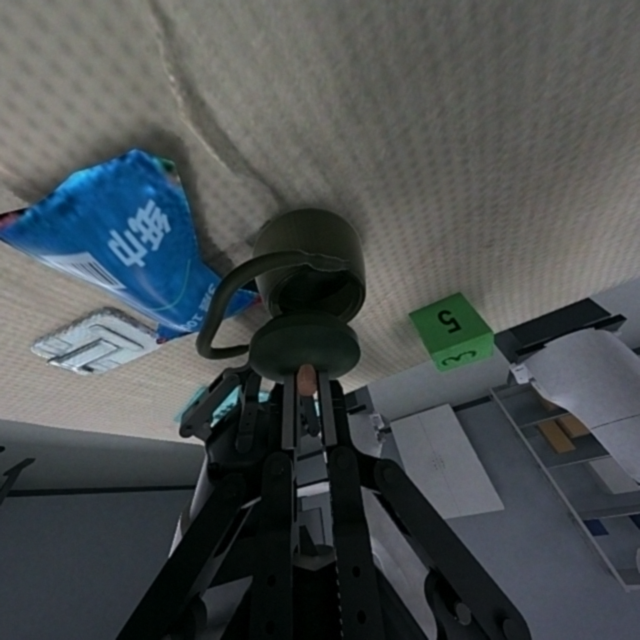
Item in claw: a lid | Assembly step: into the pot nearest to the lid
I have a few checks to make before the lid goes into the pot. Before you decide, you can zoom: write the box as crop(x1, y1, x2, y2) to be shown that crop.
crop(150, 180, 390, 420)
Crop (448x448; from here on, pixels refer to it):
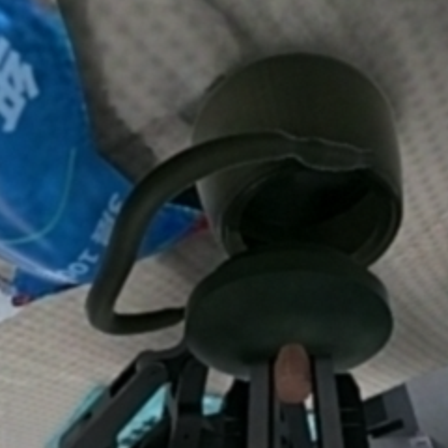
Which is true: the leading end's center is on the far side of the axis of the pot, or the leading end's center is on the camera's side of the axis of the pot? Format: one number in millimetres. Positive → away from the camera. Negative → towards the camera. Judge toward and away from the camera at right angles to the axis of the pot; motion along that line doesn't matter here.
-7
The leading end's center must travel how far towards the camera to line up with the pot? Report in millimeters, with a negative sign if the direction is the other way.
-7
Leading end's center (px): [289, 299]
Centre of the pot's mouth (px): [312, 235]
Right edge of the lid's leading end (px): [371, 289]
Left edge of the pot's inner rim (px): [228, 249]
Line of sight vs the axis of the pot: 46°
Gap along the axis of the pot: 35 mm
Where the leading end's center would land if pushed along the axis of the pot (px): [279, 228]
